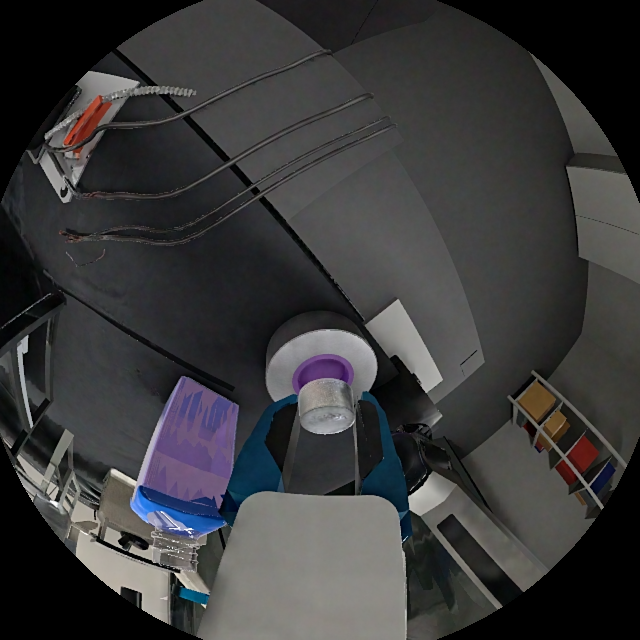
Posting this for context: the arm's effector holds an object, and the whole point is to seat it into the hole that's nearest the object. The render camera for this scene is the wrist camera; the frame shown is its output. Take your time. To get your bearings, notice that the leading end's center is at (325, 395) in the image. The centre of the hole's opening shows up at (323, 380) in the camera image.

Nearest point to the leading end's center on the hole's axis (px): (330, 403)
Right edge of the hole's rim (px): (348, 372)

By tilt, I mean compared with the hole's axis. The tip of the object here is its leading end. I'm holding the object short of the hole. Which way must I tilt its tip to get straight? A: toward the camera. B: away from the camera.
B

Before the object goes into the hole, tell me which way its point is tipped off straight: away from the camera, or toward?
Toward

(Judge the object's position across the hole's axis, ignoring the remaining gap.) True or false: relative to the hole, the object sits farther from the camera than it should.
False

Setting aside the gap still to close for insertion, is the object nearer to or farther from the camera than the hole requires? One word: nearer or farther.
nearer
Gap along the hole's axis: 28.9 mm
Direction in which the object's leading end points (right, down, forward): [-0.04, -0.56, 0.83]

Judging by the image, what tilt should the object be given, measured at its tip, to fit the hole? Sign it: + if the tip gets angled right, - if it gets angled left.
-9°

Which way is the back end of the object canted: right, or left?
It's canted left.
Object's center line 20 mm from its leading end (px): (327, 417)
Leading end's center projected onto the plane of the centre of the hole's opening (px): (319, 372)
